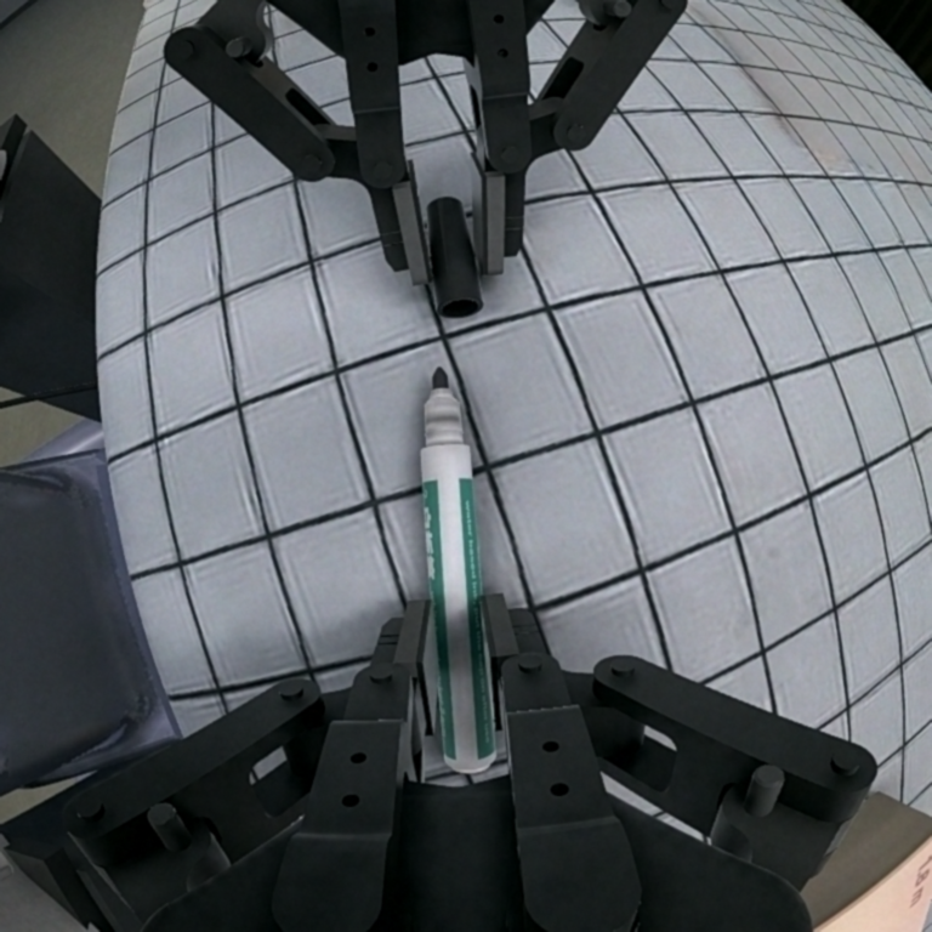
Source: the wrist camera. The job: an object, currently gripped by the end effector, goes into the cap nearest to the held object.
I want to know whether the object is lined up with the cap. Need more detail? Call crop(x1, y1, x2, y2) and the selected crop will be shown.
crop(340, 270, 570, 500)
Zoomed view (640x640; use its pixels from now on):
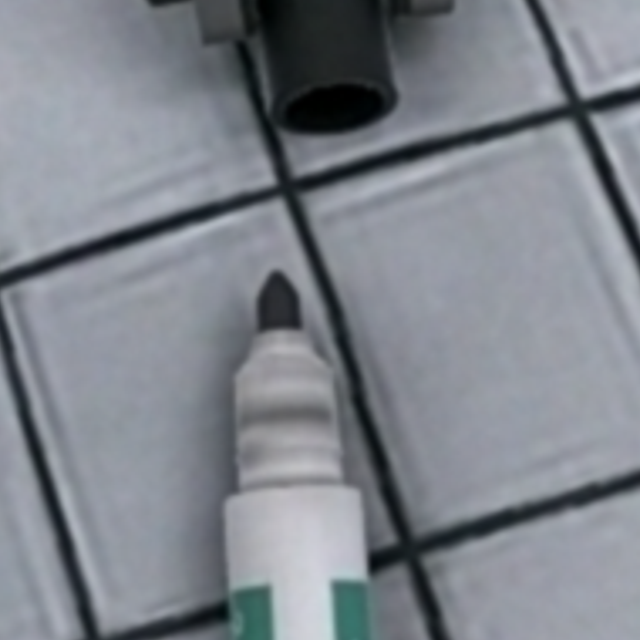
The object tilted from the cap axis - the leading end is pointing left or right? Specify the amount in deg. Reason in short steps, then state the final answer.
Leading end at (276, 271)
30 mm back along its center line: (294, 533)
If it were straight, that would be at (311, 531)
The difference has a component of 16.4 px left
At about 9.26 px/mm, that's 16.4 / 9.26 = 1.8 mm
Its back end leans asin(1.8 / 30) = 3° that way, so its leading end points right
Answer: right, 3 deg
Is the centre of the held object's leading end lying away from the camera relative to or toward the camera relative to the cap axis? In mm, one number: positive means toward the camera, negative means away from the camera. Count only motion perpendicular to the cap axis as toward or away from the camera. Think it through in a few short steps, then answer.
Leading end at (276, 271), cap at (334, 108)
Gap along the axis ≈ 19.9 mm
Pushed straight in, it lands at (256, 115)
Its miss has a component of 3.8 px toward the camera
Scale that way ≈ 3.77 px/mm
Offset = 3.8 / 3.77 = 1.0 mm
Answer: 1.0
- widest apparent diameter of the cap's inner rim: 103 px
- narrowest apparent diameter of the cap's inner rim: 45 px
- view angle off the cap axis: 63 deg
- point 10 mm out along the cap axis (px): (345, 183)
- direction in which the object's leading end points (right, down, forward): [-0.08, -0.99, 0.13]
